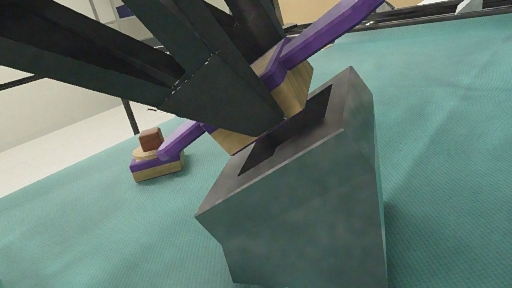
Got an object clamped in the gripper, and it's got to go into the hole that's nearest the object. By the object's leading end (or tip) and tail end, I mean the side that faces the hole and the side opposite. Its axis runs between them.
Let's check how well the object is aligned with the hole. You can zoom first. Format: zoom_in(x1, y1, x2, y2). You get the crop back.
zoom_in(190, 50, 380, 240)
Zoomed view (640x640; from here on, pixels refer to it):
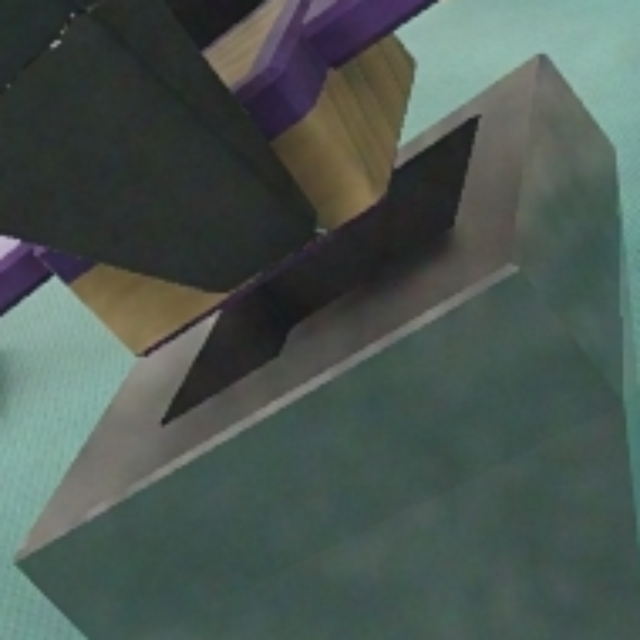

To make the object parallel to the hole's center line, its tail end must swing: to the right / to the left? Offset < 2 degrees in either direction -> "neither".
neither

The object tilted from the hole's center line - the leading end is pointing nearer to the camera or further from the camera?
further

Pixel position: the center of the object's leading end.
x=285, y=210

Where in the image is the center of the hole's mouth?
x=326, y=263

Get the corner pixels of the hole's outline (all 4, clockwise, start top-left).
x=243, y=270, x=481, y=110, x=447, y=252, x=155, y=431

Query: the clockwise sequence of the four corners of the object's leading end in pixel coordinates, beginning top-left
x=209, y=213, x=424, y=65, x=392, y=206, x=136, y=367

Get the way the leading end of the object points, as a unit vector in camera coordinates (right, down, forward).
[0.65, 0.70, 0.30]

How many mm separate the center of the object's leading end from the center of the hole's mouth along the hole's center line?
6.9 mm

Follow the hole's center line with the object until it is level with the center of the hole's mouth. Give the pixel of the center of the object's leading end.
x=327, y=261
